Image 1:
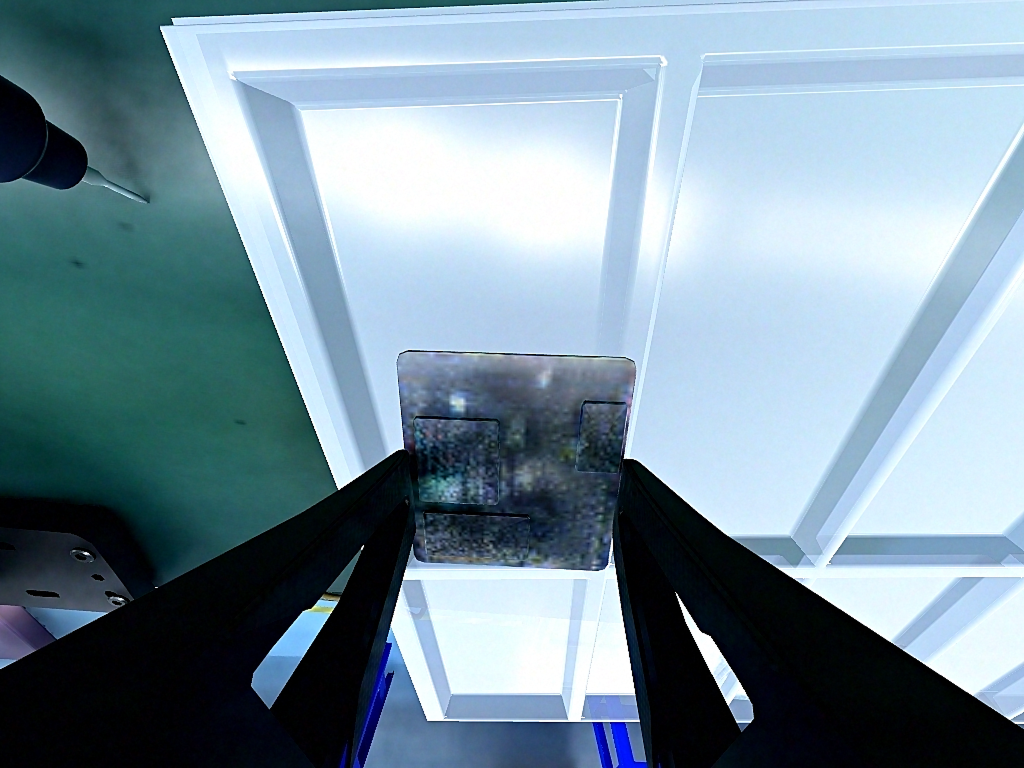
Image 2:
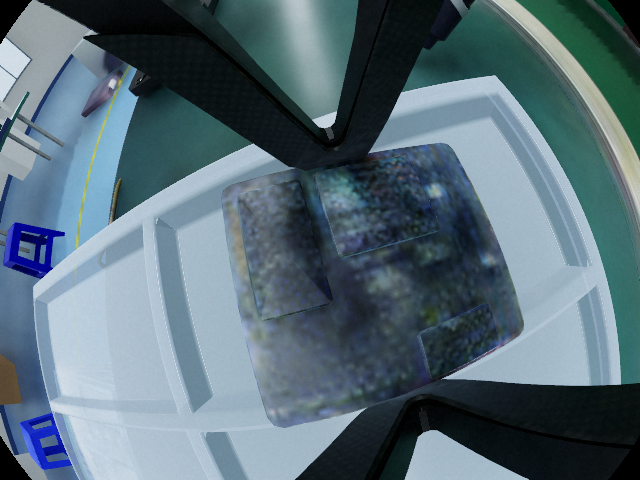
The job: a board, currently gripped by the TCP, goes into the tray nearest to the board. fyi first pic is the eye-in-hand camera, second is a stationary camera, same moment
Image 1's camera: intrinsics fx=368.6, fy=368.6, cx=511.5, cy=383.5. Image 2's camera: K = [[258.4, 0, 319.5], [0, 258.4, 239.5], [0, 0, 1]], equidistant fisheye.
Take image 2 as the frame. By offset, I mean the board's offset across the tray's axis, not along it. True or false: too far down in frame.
True
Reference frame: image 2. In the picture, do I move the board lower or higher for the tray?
Move it higher in the picture.
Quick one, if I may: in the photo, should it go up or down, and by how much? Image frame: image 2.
Up, 11.6 mm
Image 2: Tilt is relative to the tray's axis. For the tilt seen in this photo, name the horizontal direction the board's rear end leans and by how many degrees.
Right, 10.2°
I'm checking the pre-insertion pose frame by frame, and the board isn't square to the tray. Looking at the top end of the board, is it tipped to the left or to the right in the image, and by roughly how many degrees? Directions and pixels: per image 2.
To the right, about 10.2°
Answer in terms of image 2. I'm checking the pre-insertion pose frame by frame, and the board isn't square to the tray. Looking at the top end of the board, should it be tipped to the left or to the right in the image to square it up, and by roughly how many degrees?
To the left, about 10.2°
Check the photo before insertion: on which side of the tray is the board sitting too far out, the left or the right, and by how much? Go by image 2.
The right, 1.7 mm
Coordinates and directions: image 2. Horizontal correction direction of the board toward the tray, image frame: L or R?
L
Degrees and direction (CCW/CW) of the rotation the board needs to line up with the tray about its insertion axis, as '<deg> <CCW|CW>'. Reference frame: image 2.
2.5 CCW
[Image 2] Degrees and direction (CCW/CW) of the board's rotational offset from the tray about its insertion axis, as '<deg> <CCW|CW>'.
2.5 CW
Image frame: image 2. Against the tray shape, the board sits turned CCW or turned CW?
CW
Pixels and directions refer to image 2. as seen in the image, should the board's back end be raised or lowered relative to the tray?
it should be lowered.
